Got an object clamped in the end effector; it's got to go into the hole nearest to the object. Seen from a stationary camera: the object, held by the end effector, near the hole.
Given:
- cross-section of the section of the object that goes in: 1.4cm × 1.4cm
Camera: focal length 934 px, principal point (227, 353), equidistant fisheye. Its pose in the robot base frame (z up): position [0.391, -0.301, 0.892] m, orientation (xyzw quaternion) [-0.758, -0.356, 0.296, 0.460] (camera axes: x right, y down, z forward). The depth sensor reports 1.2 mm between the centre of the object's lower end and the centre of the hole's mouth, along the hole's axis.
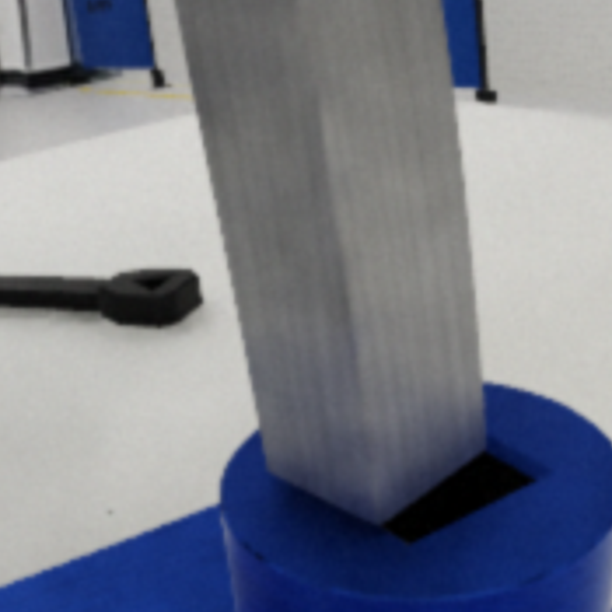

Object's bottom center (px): (377, 463)
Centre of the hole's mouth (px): (422, 468)
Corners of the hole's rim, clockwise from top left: (304, 464), (434, 410), (544, 471), (408, 540)
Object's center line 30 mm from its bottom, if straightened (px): (353, 114)
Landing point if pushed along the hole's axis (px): (378, 475)
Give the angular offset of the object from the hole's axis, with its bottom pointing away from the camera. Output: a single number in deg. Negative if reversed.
1
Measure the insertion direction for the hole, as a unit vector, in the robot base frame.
[0.00, 0.00, -1.00]
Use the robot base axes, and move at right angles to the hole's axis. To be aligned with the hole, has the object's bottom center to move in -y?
No
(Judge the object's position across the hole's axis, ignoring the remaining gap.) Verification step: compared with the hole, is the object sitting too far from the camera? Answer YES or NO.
NO
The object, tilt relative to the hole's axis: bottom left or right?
Right
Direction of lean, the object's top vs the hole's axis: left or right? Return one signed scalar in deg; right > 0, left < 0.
-4
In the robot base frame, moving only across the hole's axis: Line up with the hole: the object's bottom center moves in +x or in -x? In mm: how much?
+x, 2.1 mm
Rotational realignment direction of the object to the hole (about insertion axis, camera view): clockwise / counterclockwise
clockwise
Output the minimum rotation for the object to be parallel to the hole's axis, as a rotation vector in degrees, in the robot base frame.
[-4, 1, 0]
